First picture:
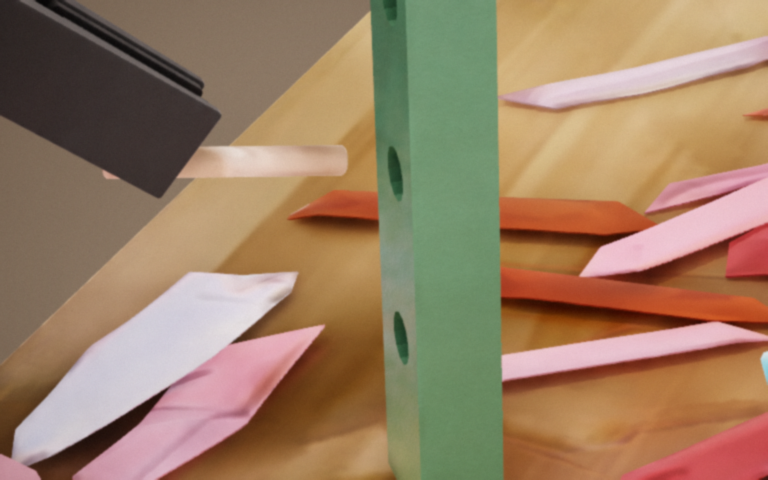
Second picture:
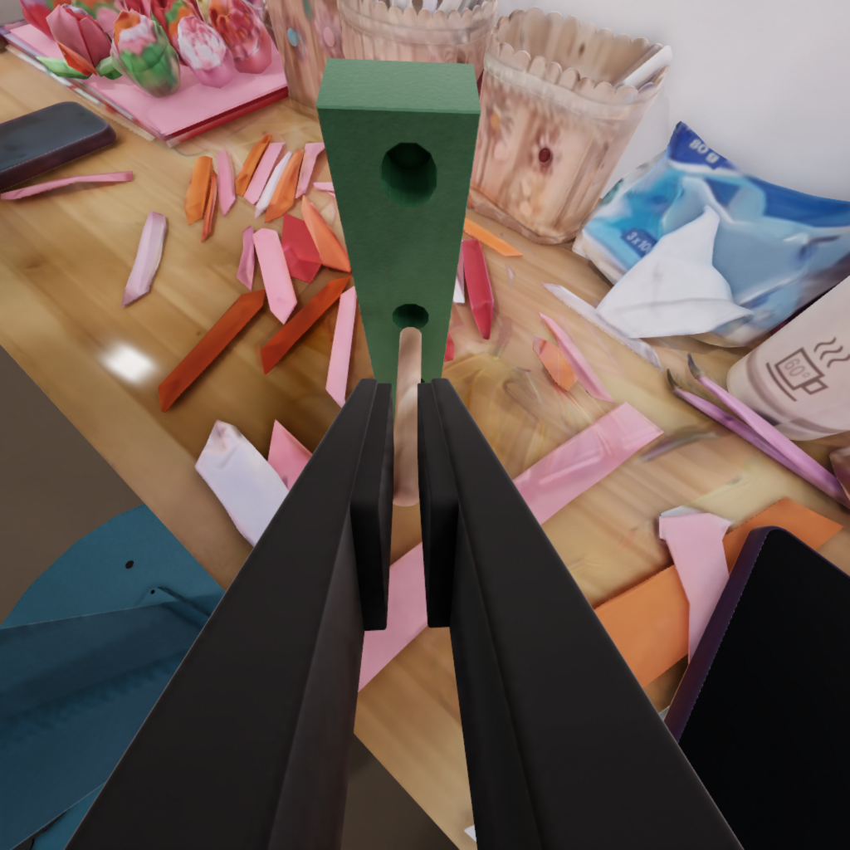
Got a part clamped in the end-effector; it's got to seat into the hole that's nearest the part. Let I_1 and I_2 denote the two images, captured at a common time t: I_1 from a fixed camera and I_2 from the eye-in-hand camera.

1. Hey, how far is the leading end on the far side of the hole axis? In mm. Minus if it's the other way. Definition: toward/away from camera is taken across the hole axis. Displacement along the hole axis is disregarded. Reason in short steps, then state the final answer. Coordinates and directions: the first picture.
The first picture: leading end at (344, 160), hole at (395, 173)
The second picture: leading end at (410, 334), hole at (410, 317)
Let g be the gap along the axis, d the offset away from the first picture's camera, and s the offset downward in the first picture
s ≈ -4.7 mm
In the first picture it looks 10.8 mm out along the axis: 0.97 g + 0.22 d = 10.8
In the second picture it looks 0.1 mm across the axis (right is positive): -0.88 d + 0.48 s = 0.1
Solving: g = 11.7 mm, d = -2.7 mm
Answer: -2.7
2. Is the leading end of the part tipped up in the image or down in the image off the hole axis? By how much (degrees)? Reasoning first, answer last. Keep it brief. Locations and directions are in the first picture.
Leading end at (344, 160)
30 mm back along its center line: (214, 161)
If it were straight, that would be at (215, 180)
The difference has a component of 18.4 px up in the image
At about 4.48 px/mm, that's 18.4 / 4.48 = 4.1 mm
Its tail end leans asin(4.1 / 30) = 8° that way, so its leading end points down in the image
Answer: 8° down
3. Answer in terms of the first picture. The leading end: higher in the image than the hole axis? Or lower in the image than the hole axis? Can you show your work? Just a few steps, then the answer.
Leading end at (344, 160), hole at (395, 173)
Gap along the axis ≈ 11.7 mm
Pushed straight in, it lands at (394, 152)
Its miss has a component of 20.9 px up in the image
Scale that way ≈ 4.4 px/mm
Offset = 20.9 / 4.4 = 4.7 mm
Answer: higher
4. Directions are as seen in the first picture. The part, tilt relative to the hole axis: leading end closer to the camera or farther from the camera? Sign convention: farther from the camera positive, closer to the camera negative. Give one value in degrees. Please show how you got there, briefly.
If it were straight, the part would be seen about 78° from end-on
It's seen about 75° from end-on
Its tail end leans 78 - 75 = 3° closer to the camera, so its leading end points farther from the camera
Answer: 3
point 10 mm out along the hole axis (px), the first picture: (352, 180)
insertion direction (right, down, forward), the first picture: [0.96, -0.16, 0.22]
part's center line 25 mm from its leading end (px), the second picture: (408, 396)
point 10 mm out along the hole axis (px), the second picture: (410, 340)
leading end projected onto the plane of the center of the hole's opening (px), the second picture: (411, 305)
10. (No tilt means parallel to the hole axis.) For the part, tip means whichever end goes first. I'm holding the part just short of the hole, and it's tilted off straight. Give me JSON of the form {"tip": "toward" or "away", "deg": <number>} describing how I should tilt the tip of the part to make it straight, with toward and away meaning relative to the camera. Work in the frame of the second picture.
{"tip": "toward", "deg": 8}
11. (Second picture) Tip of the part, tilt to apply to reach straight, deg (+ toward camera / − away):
8°
